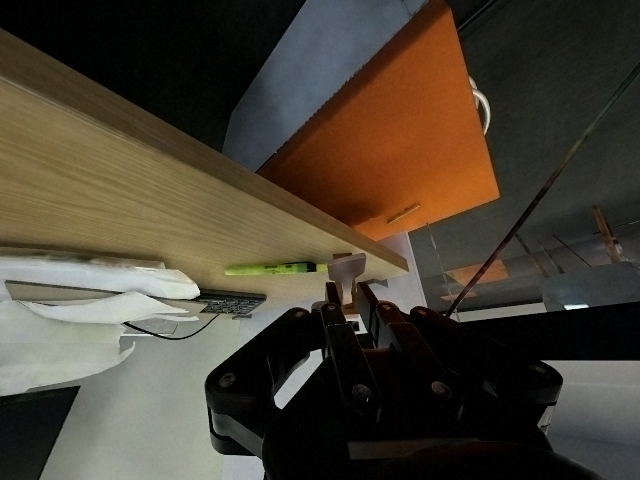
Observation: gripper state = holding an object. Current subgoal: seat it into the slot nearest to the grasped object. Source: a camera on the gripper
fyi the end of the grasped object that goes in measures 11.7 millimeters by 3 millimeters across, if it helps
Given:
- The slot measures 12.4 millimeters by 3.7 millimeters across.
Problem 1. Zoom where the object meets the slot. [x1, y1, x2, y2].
[290, 250, 390, 350]
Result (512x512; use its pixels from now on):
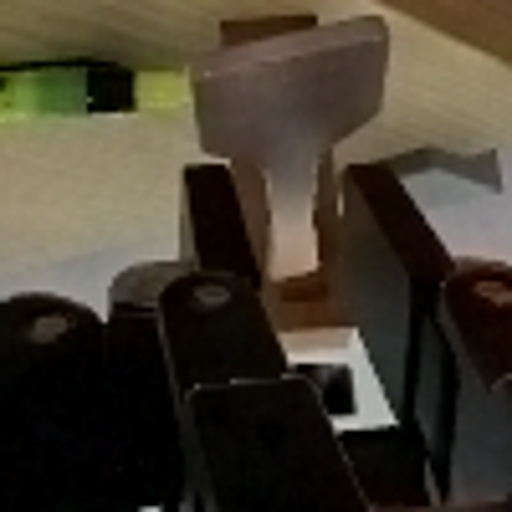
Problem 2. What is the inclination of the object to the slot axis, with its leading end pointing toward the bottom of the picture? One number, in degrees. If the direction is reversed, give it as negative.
-1
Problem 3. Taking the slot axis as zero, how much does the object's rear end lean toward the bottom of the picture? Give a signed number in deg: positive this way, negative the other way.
1
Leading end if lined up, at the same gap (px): [302, 287]
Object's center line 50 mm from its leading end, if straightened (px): [289, 220]
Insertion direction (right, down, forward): [0.13, 0.45, 0.88]
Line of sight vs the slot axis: 9°
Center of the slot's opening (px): [302, 293]
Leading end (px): [292, 269]
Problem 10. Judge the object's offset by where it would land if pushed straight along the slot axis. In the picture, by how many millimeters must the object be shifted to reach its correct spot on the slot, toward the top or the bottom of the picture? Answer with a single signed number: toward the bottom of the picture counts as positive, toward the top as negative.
+4.0 mm
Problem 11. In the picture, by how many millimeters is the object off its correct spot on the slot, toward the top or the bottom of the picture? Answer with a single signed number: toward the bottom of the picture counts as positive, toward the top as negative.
-4.0 mm
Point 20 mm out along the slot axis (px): [302, 278]
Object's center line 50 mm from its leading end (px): [291, 226]
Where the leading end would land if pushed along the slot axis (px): [293, 275]
